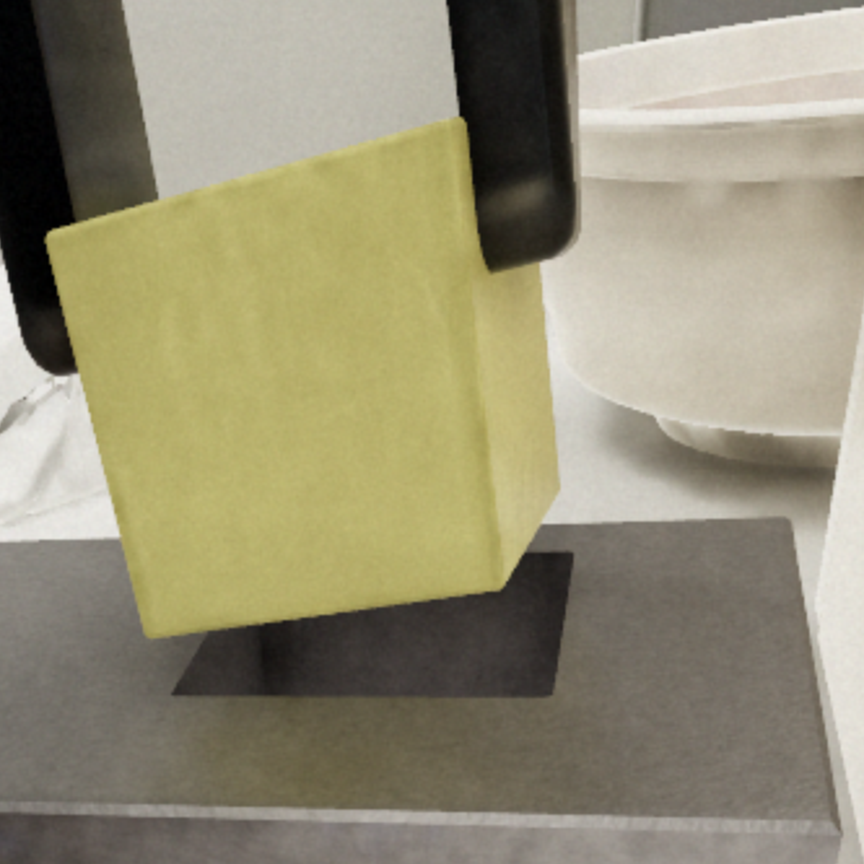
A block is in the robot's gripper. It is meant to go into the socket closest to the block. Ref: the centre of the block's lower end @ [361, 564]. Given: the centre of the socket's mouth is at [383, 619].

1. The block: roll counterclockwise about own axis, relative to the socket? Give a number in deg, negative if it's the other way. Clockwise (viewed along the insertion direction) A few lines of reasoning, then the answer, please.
Across its bottom, its midline runs from [203, 588] to [536, 537]
Matched to the socket, that would run from [199, 592] to [538, 534]
So it's rolled about 4° clockwise
Answer: -4

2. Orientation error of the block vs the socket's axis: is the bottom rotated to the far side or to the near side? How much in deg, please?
7° to the near side

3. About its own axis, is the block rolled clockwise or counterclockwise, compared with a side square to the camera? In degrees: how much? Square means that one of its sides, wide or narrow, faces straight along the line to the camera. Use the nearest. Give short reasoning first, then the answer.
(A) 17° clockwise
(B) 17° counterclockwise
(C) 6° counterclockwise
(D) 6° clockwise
Across its bottom, its midline runs from [203, 588] to [536, 537]
Square to the camera, that would run from [193, 602] to [536, 525]
So it's rolled about 17° clockwise
Answer: A

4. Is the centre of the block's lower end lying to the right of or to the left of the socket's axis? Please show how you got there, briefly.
Bottom at [361, 564], socket at [383, 619]
Gap along the axis ≈ 5.6 mm
Pushed straight in, it lands at [364, 626]
Its miss has a component of 19.9 px left
Scale that way ≈ 11.32 px/mm
Offset = 19.9 / 11.32 = 1.8 mm
Answer: Left

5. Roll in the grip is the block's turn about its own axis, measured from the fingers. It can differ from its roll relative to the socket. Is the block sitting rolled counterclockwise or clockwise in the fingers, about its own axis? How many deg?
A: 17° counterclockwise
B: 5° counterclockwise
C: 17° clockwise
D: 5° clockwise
D

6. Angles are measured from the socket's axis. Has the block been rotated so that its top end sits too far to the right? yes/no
no

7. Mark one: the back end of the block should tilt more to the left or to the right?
right

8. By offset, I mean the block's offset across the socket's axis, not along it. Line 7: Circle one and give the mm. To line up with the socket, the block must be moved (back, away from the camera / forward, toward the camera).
Back, away from the camera, 1.2 mm

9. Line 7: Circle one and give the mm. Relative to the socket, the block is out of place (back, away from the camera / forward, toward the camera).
Forward, toward the camera, 1.2 mm

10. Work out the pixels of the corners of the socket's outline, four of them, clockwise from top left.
[252, 559], [575, 551], [552, 697], [169, 696]

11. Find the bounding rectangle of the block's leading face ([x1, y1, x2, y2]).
[143, 493, 562, 641]

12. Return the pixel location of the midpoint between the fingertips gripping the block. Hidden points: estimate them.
[314, 312]

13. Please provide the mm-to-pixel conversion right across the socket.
11.3

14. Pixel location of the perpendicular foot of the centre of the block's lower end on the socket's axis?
[381, 557]

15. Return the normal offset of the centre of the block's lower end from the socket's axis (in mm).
2.2
